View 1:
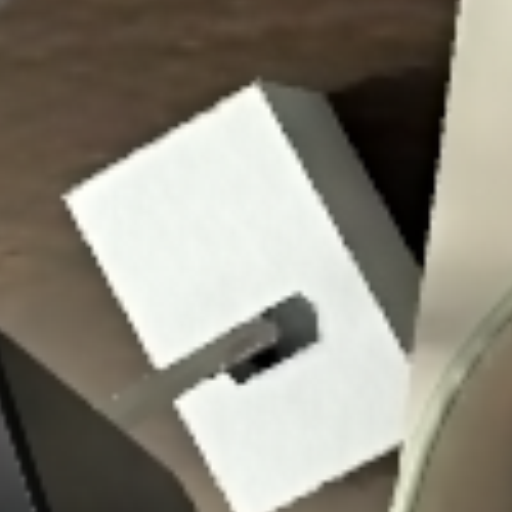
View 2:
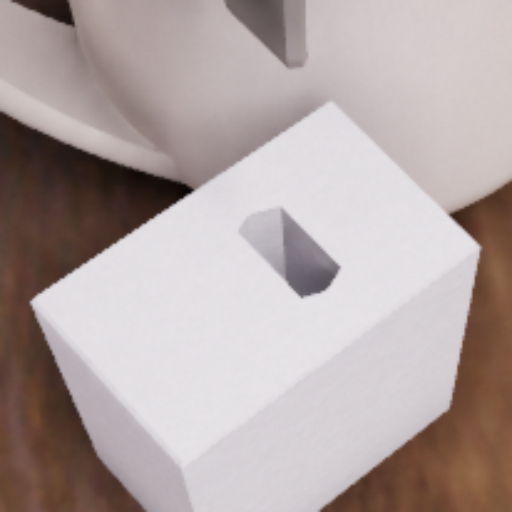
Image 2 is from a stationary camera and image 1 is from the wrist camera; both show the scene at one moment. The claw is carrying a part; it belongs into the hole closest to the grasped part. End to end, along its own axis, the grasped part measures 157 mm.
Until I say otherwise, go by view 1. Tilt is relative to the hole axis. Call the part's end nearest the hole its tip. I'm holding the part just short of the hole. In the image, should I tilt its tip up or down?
Down
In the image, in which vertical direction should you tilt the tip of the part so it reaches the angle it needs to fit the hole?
Down
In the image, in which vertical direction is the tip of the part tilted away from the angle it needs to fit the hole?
Up
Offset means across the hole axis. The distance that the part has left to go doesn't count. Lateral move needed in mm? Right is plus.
-2.7 mm
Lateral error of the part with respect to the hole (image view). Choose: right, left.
Right
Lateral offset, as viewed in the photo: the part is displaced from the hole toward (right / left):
Right
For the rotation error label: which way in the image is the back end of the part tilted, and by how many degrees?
Right, 2°
